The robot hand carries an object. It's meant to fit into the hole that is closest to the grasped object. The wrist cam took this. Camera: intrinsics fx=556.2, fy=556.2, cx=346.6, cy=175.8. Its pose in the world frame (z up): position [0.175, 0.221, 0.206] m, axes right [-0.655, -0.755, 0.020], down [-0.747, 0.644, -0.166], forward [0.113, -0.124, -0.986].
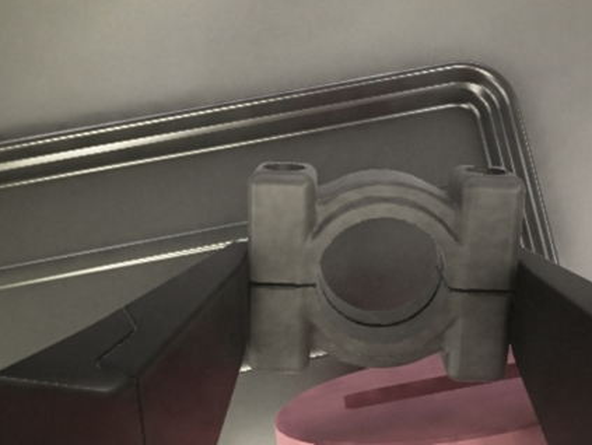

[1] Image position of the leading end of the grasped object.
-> (376, 364)

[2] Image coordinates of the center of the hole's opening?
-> (444, 383)

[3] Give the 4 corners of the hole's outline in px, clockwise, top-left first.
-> (343, 394), (530, 359), (556, 370), (345, 410)

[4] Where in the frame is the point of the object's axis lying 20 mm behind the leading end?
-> (381, 267)

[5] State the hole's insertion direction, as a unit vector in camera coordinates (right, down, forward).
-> [0.17, 0.97, -0.16]

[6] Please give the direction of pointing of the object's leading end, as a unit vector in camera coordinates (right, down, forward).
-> [-0.04, 0.98, 0.19]

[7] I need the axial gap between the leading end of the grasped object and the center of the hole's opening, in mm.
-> 13.0

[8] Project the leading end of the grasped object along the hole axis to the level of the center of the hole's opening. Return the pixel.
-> (388, 434)

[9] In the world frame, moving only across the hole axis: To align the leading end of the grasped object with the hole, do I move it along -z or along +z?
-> -z

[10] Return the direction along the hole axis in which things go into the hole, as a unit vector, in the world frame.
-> [-0.85, 0.52, 0.00]

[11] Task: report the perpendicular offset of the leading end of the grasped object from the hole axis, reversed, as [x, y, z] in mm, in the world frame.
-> [-9.1, -15.0, -33.0]

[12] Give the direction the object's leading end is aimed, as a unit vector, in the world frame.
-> [-0.68, 0.64, -0.35]

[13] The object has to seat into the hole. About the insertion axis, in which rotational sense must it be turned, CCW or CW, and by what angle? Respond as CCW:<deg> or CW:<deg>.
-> CCW:3

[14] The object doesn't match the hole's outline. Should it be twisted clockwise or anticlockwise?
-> anticlockwise

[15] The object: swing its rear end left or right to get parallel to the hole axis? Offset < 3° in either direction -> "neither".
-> left

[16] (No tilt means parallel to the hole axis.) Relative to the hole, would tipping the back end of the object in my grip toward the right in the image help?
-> No

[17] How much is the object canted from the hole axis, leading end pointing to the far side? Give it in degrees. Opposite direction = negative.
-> 20

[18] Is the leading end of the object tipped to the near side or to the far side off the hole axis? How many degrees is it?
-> 20° to the far side

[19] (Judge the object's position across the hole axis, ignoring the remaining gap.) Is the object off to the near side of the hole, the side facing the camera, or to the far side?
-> near
